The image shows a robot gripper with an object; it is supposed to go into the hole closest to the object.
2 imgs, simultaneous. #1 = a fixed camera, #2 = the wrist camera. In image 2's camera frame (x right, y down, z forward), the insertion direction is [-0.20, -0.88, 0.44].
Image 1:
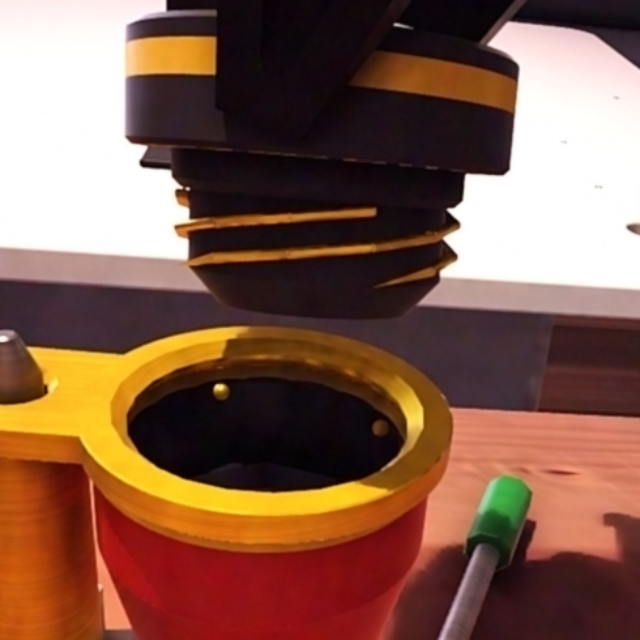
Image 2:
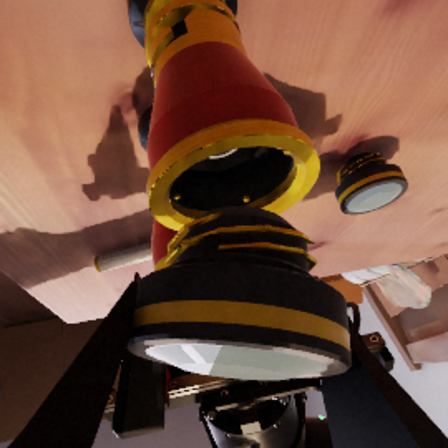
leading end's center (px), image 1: (314, 305)
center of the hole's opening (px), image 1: (270, 405)
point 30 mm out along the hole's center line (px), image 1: (277, 208)
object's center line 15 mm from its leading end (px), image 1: (319, 197)
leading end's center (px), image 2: (242, 230)
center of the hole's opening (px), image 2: (234, 193)
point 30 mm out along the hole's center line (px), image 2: (260, 284)
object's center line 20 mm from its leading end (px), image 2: (237, 300)
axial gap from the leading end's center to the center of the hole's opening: 1.54 cm
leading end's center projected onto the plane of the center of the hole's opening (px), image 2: (229, 185)
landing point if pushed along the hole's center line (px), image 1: (308, 399)
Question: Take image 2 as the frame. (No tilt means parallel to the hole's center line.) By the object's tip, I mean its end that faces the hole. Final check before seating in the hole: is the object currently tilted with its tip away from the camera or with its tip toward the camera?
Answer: It is tilted with its tip 4° away from the camera.
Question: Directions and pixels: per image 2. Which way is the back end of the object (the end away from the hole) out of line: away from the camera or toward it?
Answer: Toward it
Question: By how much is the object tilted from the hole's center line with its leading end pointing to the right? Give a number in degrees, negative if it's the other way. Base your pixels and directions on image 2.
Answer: 16
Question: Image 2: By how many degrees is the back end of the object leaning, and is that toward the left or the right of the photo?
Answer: 16°, toward the left.
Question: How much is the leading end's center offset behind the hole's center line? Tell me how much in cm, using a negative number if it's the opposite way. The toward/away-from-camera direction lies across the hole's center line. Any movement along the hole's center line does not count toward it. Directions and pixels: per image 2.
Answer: -0.59
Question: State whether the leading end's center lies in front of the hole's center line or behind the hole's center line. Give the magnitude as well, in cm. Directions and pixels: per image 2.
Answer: 0.59 cm in front
